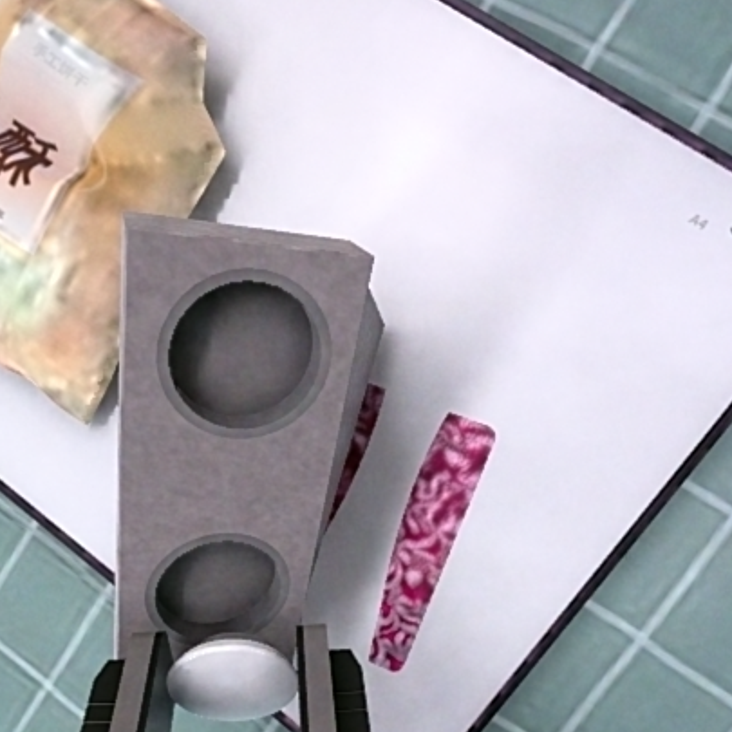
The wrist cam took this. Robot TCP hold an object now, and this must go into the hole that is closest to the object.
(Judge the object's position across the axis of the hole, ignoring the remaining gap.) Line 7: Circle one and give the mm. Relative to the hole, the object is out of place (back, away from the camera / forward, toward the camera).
Back, away from the camera, 9 mm
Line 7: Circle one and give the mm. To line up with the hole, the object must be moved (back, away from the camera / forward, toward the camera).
Forward, toward the camera, 9 mm
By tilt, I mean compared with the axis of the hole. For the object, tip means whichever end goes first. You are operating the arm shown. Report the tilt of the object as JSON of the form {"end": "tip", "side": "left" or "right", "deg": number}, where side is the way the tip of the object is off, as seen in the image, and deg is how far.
{"end": "tip", "side": "right", "deg": 13}
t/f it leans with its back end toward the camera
false
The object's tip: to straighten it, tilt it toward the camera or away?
Away, by 8°.
